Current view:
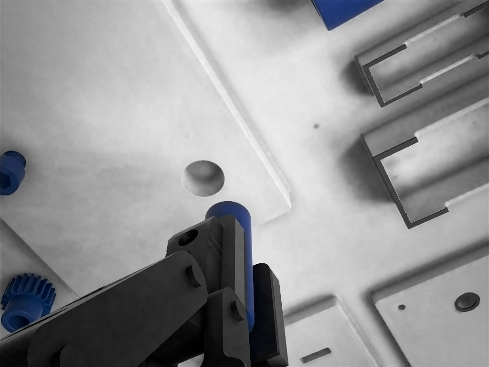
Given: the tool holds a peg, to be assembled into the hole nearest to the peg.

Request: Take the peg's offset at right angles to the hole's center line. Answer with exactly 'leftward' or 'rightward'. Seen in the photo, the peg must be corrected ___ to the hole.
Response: leftward
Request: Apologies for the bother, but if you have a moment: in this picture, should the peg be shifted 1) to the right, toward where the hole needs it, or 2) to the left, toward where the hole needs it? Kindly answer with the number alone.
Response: 2
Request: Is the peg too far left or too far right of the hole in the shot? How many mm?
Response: Right, 9.5 mm
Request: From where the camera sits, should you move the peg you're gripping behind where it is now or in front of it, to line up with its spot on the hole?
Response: Behind
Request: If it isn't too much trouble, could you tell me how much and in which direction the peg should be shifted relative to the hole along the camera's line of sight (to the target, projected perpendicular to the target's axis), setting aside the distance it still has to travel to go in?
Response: 1.8 mm away from the camera
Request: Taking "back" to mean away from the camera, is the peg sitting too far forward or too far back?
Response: too far forward
